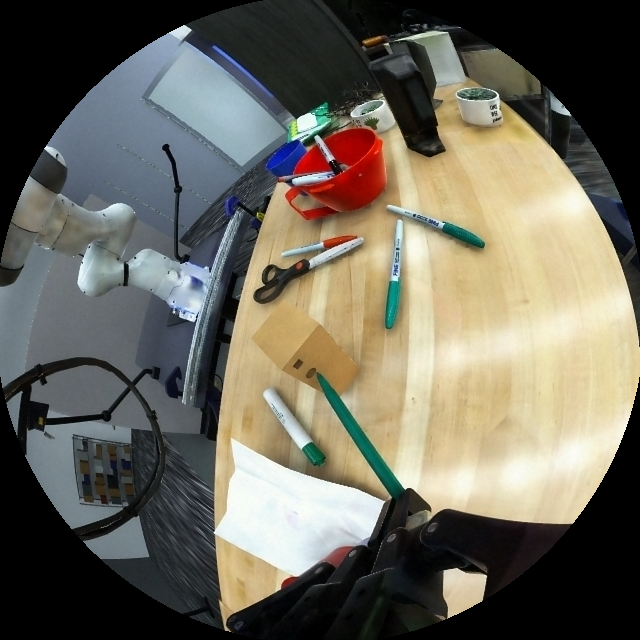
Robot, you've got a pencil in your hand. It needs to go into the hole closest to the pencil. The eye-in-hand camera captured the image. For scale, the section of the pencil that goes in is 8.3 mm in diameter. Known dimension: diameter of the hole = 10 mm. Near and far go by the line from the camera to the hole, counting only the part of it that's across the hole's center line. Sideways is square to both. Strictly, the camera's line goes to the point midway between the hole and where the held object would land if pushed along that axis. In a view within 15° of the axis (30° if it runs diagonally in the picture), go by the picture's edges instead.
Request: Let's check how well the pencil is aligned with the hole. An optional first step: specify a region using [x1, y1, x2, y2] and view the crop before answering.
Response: [290, 330, 390, 430]
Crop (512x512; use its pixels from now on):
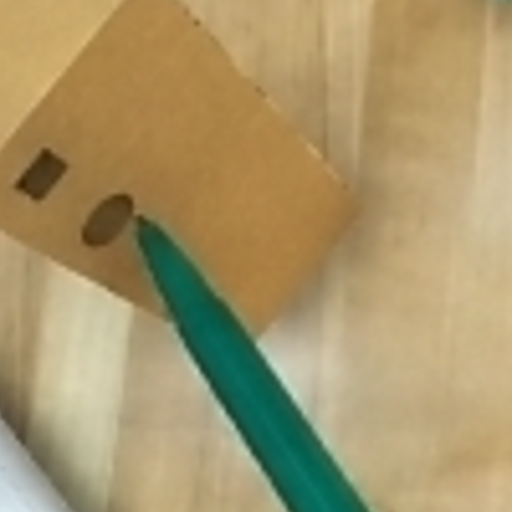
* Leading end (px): (136, 215)
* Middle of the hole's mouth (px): (108, 220)
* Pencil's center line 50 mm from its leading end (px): (305, 475)
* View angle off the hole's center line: 57 degrees
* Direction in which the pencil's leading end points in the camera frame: [-0.43, -0.51, 0.74]
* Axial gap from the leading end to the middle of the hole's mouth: 2.8 mm
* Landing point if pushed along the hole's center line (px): (125, 204)
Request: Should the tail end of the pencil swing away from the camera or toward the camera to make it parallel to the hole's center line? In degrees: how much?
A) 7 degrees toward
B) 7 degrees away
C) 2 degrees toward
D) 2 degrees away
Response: B
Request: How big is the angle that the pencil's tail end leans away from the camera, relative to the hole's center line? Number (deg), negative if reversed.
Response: -7
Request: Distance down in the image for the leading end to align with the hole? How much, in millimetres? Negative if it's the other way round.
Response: +3.5
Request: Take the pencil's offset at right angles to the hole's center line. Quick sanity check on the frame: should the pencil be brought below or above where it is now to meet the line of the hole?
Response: Below
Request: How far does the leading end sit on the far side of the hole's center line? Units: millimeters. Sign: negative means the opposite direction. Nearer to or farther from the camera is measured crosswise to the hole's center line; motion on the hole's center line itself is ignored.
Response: +0.5
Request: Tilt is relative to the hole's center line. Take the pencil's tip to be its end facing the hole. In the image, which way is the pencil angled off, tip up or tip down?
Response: Tip up
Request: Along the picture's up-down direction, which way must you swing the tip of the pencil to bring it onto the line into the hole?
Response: Downward
